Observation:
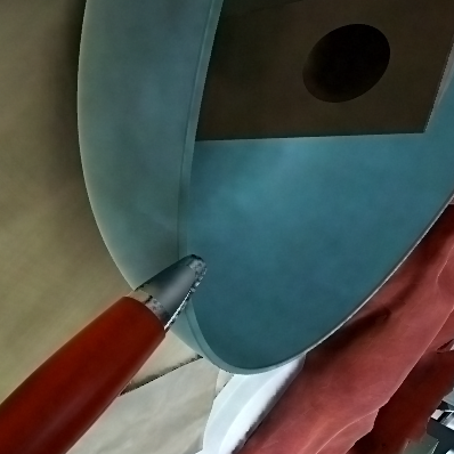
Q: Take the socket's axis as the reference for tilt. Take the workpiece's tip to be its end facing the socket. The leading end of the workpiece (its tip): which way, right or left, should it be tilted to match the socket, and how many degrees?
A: Left, 10°

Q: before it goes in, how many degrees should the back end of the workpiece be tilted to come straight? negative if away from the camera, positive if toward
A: +3°

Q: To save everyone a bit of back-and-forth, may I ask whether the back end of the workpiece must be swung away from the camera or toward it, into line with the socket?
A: Toward

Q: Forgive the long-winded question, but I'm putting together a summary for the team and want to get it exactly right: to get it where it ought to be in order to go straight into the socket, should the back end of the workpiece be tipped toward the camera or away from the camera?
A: Toward

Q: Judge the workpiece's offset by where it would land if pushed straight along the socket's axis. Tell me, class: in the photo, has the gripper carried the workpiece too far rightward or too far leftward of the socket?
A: It has carried it too far leftward.

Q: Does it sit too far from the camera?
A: Yes.
